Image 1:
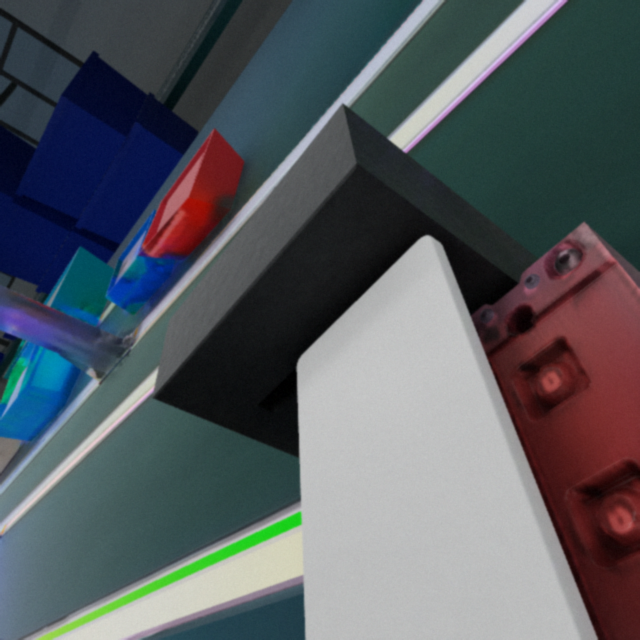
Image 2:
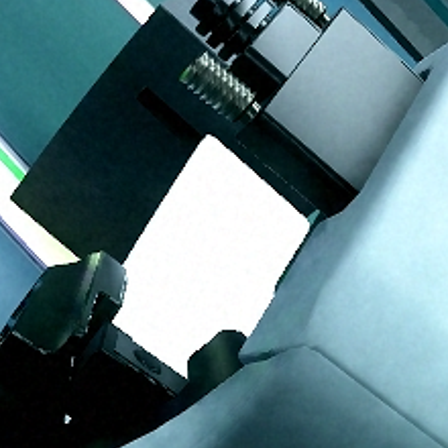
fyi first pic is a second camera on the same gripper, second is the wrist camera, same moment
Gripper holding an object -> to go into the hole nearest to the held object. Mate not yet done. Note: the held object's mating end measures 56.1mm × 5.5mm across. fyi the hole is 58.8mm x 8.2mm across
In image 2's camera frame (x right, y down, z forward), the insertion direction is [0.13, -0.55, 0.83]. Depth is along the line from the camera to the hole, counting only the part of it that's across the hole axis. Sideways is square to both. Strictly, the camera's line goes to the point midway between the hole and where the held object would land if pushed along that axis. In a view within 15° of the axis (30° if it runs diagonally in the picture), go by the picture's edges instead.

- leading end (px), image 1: (362, 304)
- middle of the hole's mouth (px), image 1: (318, 361)
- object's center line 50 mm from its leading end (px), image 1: (389, 456)
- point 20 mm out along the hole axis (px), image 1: (322, 410)
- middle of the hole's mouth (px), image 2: (191, 138)
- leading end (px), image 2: (256, 181)
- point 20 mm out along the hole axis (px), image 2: (178, 158)
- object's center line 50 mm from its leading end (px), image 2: (231, 244)
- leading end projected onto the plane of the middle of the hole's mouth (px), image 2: (260, 173)
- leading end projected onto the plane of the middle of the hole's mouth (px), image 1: (359, 286)
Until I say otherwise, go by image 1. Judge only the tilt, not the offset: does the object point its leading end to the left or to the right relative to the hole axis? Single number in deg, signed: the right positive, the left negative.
0.1
